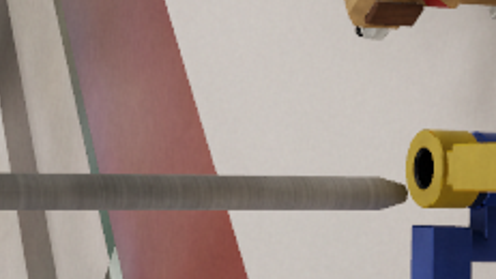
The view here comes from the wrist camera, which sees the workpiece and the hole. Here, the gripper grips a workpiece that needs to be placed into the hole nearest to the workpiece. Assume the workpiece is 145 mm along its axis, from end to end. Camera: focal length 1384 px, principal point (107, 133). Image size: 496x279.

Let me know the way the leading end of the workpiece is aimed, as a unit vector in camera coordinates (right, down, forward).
[0.93, 0.02, 0.37]
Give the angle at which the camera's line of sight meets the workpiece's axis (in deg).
56 degrees
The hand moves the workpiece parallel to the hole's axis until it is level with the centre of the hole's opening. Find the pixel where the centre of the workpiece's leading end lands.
(416, 193)
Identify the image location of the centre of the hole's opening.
(423, 168)
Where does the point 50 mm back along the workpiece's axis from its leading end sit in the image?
(144, 192)
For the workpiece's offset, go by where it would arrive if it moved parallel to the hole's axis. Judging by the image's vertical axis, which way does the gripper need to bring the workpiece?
Up
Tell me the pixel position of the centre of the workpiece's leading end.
(402, 193)
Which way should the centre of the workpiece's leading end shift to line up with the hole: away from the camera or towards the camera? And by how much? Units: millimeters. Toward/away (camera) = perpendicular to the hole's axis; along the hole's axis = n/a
towards, 2.5 mm
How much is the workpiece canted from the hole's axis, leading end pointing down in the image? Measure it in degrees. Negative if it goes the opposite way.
-1
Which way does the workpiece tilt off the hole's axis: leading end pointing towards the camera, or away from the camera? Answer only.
away
